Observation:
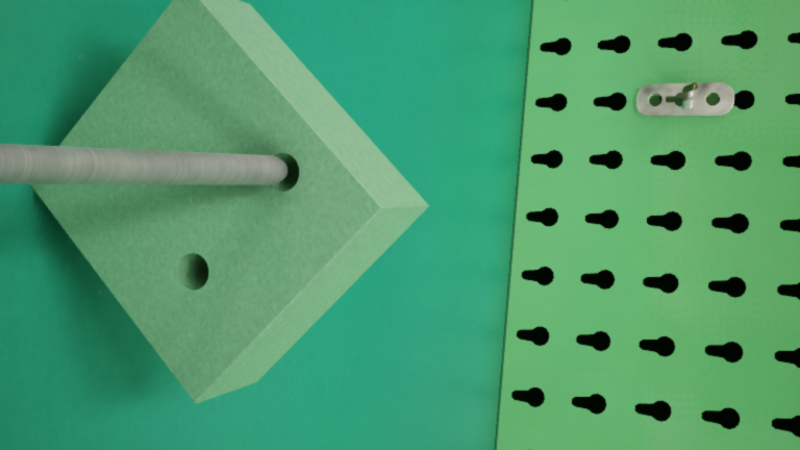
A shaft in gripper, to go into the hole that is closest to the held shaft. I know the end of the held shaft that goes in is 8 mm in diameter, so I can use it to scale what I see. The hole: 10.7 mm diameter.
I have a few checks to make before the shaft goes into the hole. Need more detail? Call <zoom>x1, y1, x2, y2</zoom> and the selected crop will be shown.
<zoom>200, 110, 320, 230</zoom>
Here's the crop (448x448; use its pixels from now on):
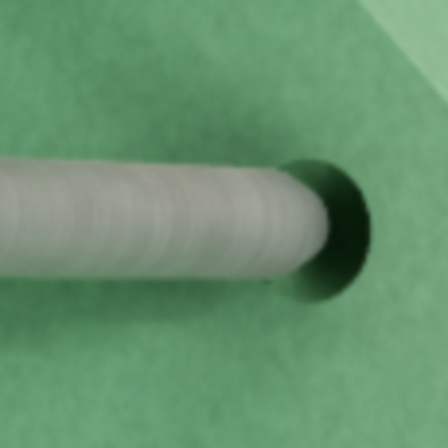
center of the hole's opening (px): [307, 231]
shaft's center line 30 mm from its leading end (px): [14, 217]
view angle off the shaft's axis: 39°
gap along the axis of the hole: 2.3 mm
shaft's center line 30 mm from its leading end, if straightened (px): [68, 216]
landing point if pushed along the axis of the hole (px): [315, 224]
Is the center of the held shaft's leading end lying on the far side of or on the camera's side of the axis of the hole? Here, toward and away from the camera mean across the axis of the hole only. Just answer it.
camera's side
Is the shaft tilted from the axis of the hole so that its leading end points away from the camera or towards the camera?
towards
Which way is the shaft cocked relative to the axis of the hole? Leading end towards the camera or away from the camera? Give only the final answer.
towards
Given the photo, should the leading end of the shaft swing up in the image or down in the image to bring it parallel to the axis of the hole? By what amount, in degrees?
0°
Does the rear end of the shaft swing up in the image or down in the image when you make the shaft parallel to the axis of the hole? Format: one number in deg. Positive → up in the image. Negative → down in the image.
0
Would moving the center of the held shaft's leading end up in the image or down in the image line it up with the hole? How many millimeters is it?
down, 0.5 mm
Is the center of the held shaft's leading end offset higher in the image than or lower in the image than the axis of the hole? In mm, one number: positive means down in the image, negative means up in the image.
-0.5
